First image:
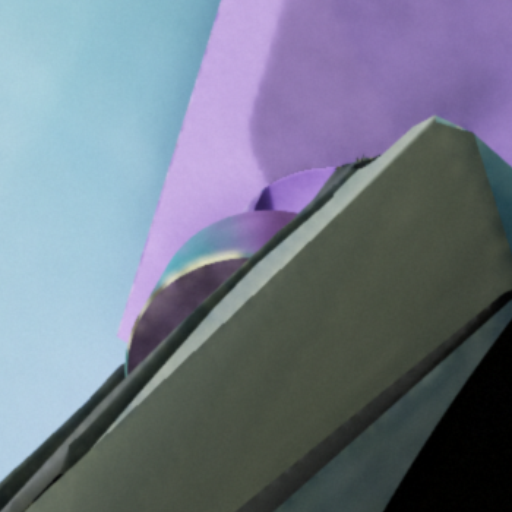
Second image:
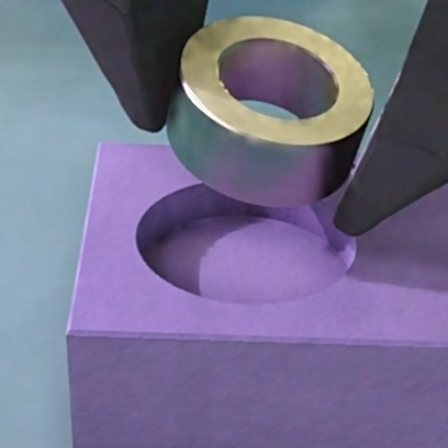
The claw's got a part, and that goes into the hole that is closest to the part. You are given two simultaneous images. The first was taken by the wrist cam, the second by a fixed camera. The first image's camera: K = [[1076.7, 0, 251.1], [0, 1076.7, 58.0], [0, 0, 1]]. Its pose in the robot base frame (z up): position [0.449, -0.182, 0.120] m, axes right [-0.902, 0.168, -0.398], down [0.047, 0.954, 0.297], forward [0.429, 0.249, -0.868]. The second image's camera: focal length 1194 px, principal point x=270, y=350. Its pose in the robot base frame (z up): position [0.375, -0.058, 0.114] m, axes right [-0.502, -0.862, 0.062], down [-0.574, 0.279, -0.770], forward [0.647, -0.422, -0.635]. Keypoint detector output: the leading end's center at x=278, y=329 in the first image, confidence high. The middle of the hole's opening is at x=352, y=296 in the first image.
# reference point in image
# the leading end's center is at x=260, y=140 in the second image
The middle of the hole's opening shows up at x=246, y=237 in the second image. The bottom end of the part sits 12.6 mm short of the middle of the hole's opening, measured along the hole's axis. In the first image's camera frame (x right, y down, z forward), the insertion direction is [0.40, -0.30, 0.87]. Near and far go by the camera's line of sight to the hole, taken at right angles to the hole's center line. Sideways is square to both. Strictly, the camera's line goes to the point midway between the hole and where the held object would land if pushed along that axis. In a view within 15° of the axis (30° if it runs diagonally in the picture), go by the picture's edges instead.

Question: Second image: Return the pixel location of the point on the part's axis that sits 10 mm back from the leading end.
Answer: x=277, y=80

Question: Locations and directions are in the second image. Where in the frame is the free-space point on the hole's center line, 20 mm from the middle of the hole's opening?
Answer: x=254, y=104

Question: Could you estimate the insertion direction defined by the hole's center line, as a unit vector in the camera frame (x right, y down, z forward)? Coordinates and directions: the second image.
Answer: [-0.06, 0.77, 0.63]

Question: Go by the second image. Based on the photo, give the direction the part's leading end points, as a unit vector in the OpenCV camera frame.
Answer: [-0.22, 0.62, 0.76]

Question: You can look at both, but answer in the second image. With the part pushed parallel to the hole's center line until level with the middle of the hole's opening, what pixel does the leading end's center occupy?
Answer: x=255, y=221

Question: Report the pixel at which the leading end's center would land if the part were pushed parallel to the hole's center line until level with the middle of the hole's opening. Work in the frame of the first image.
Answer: x=322, y=269

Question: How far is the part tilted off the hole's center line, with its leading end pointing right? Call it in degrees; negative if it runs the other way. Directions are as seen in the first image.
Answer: -10

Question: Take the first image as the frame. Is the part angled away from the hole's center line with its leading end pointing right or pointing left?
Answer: Left

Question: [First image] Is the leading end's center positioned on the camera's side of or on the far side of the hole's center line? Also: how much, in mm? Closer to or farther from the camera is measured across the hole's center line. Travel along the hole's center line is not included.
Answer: 1 mm to the camera's side

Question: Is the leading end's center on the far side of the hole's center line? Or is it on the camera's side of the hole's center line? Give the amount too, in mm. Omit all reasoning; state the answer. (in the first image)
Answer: 1 mm to the camera's side

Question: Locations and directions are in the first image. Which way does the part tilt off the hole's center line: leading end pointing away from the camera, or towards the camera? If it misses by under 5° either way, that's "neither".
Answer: Away

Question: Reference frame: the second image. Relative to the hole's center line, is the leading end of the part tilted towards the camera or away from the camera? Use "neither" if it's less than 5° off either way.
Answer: Away

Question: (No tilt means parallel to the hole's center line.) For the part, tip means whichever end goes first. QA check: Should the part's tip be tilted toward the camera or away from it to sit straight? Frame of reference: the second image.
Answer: The tip should be tilted 11° toward the camera.
